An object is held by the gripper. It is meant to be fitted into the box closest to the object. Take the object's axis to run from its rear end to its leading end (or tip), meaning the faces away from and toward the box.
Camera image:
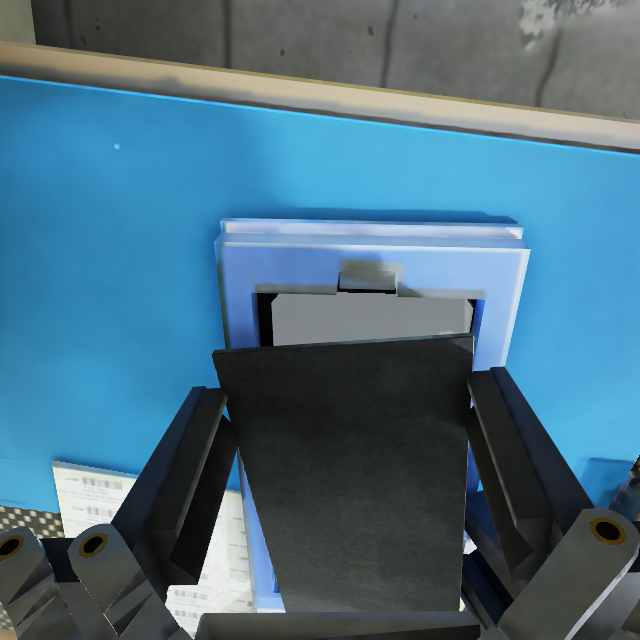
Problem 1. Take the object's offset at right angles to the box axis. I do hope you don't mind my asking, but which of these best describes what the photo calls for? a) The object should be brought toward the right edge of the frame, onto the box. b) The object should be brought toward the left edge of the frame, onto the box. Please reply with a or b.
b
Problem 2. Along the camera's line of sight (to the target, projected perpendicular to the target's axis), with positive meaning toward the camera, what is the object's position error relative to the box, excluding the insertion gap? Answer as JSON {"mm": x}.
{"mm": -4}
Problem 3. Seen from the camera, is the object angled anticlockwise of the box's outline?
Yes
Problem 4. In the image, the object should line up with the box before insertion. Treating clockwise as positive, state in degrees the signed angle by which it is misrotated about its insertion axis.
-7°
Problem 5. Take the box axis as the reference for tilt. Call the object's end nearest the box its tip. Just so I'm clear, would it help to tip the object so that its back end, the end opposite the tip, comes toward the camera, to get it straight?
Yes
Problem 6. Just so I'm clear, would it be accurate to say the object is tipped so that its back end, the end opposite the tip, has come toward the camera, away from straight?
No
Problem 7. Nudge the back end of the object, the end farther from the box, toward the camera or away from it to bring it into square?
Toward the camera
